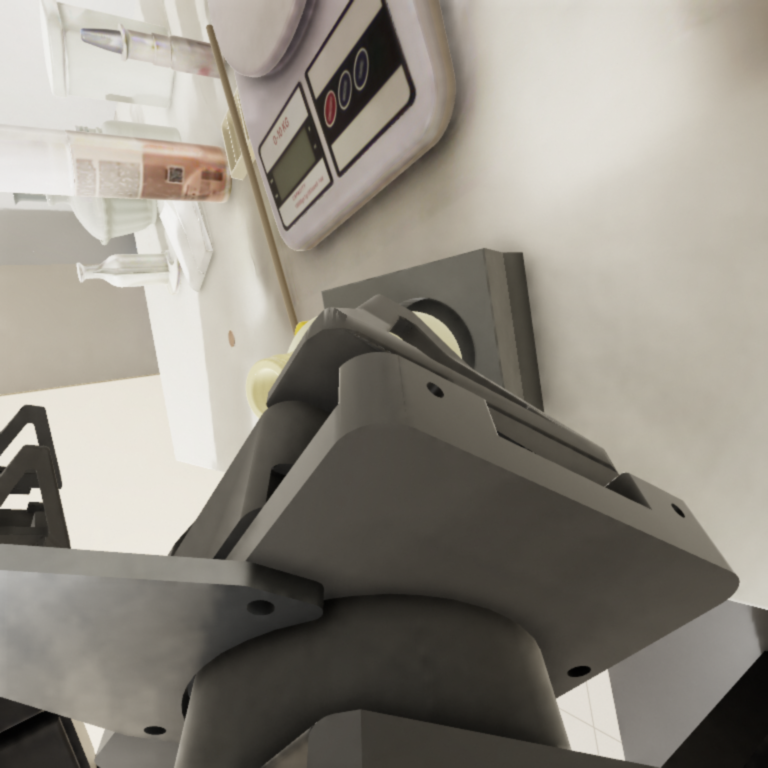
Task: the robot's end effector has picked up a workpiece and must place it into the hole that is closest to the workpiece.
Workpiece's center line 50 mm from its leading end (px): [329, 381]
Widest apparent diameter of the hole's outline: 116 px
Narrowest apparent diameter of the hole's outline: 102 px
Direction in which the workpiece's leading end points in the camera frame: [0.55, -0.12, 0.82]
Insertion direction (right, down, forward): [0.54, -0.14, 0.83]
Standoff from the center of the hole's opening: 6.0 mm
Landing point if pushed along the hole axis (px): [423, 364]
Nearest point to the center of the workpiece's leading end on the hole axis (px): [412, 357]
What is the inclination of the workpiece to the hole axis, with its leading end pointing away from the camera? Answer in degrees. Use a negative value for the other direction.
-1
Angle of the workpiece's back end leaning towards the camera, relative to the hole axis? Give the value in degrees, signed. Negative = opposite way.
-1
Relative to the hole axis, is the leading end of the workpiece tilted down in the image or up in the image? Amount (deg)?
Down, 1 degree
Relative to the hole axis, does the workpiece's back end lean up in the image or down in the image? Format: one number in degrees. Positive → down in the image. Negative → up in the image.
-1
